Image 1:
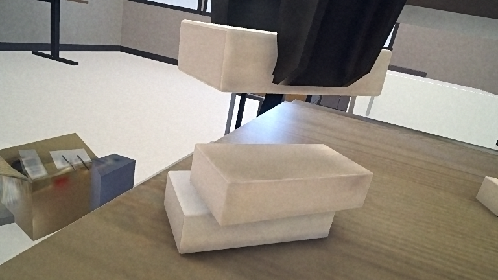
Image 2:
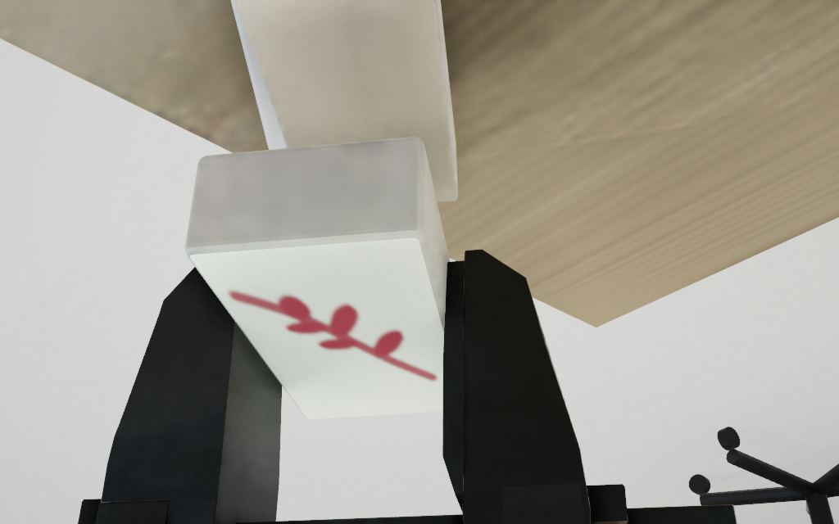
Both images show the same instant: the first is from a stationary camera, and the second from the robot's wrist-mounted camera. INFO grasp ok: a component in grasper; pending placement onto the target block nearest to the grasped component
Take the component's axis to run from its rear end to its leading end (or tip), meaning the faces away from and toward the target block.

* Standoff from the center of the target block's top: 26.1 mm
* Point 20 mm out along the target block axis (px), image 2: [353, 197]
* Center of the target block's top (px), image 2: [357, 101]
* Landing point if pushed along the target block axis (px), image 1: [266, 157]
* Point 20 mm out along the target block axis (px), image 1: [300, 104]
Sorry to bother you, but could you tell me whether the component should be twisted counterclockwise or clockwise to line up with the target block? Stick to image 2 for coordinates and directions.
Clockwise
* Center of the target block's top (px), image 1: [286, 158]
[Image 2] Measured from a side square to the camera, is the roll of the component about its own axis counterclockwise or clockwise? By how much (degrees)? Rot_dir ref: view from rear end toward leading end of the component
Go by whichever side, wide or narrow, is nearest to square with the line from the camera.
Counterclockwise, 13°
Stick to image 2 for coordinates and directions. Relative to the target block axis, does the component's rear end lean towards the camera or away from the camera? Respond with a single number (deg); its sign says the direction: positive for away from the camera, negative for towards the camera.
3
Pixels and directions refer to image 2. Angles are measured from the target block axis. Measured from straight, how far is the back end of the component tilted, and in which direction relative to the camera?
3°, away from the camera
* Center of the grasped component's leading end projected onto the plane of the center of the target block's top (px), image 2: [359, 134]
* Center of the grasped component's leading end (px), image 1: [282, 84]
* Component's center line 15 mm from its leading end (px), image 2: [351, 347]
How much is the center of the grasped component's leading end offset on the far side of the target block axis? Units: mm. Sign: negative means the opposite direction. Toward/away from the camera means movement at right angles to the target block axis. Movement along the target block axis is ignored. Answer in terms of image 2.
8.3
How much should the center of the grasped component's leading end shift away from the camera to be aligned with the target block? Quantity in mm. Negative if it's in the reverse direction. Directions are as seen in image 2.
-8.3
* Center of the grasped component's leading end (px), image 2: [355, 260]
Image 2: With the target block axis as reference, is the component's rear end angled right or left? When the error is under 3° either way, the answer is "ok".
ok
